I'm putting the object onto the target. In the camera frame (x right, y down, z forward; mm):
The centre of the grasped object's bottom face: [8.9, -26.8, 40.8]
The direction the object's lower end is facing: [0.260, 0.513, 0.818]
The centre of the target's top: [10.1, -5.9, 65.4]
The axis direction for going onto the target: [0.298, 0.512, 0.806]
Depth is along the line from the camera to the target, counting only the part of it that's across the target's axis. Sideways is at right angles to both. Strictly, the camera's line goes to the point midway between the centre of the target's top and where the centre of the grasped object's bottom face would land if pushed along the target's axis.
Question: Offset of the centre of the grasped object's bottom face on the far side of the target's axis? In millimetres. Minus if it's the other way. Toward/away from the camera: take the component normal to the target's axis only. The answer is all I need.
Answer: 4.1
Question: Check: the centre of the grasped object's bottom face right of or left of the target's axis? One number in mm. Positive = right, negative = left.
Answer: 8.5
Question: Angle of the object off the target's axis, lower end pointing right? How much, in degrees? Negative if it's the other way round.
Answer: -2
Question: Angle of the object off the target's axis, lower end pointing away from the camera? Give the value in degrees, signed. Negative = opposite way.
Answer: 0
